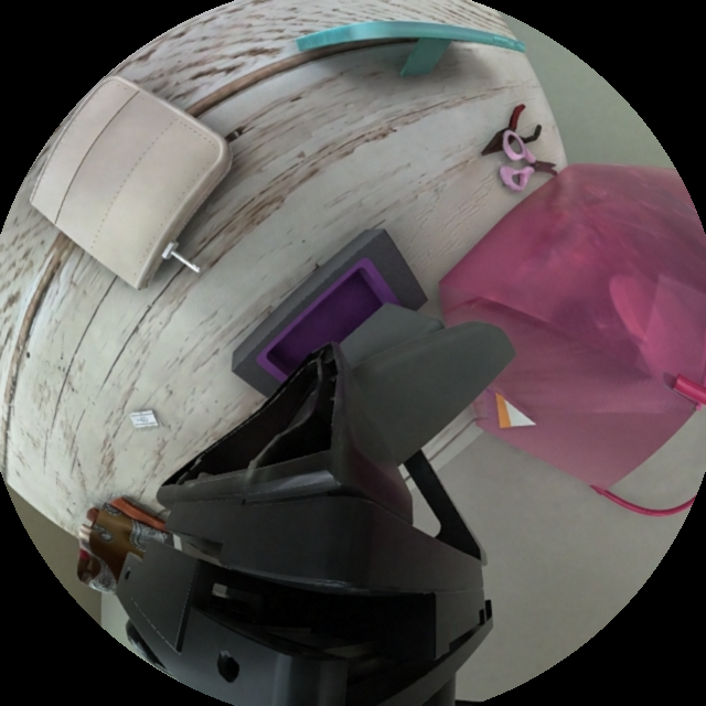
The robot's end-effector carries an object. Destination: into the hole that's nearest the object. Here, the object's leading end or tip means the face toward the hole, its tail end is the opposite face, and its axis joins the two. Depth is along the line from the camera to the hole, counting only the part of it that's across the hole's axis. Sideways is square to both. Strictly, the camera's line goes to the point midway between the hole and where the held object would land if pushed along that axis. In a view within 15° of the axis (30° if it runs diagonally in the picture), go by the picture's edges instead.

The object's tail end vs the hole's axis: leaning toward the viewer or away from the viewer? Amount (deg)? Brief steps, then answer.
If it were straight, the object would be seen about 36° from end-on
It's seen about 28° from end-on
Its tail end leans 36 - 28 = 8° toward the viewer, so its leading end points away from the viewer
So: toward, 8°
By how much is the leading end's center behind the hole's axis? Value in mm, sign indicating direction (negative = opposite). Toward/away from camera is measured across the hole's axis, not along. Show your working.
Leading end at (359, 360), hole at (333, 333)
Gap along the axis ≈ 6.7 mm
Pushed straight in, it lands at (355, 355)
Its miss has a component of 31.3 px away from the viewer
Scale that way ≈ 1.45 px/mm
Offset = 31.3 / 1.45 = 21.6 mm
So: 21.6
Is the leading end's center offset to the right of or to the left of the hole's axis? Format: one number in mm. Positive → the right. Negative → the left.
0.2
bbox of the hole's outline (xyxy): [263, 264, 396, 394]
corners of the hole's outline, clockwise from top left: (263, 356), (362, 264), (396, 313), (309, 394)
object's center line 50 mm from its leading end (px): (398, 400)
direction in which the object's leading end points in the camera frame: [-0.31, -0.32, 0.90]
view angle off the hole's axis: 27°
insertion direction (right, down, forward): [-0.38, -0.41, 0.83]
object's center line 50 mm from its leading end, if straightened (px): (404, 408)
